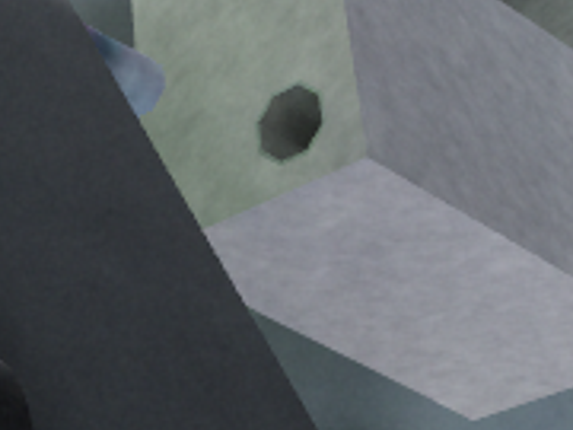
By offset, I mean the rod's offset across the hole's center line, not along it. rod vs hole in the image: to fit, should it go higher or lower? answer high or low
high

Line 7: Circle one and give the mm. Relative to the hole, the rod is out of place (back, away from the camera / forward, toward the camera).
Forward, toward the camera, 2.3 mm

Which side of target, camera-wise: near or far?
Near.
